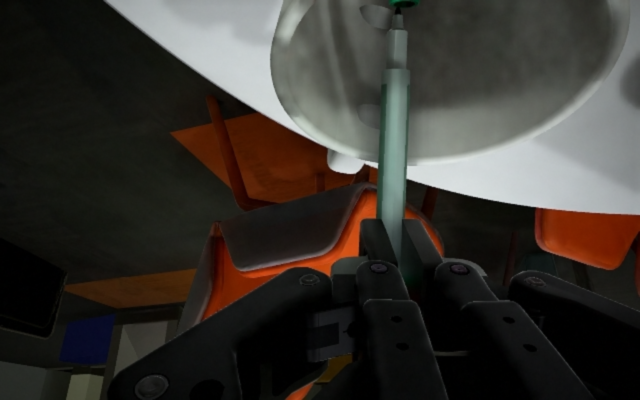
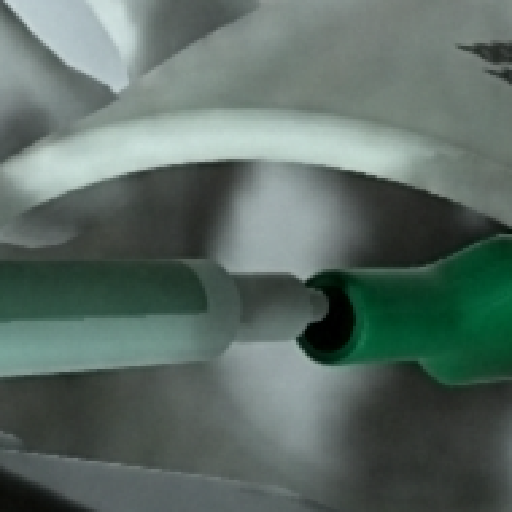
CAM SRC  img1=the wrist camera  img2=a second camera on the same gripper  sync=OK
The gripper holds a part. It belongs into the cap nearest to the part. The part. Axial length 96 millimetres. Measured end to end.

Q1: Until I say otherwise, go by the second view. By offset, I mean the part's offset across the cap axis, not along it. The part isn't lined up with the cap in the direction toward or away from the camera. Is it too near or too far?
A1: Too near

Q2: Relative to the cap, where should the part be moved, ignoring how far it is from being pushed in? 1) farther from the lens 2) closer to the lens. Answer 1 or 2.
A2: 1

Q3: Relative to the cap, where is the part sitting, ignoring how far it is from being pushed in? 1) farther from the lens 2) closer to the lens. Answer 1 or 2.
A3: 2

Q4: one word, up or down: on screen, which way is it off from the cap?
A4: up

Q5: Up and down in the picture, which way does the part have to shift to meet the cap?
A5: Down
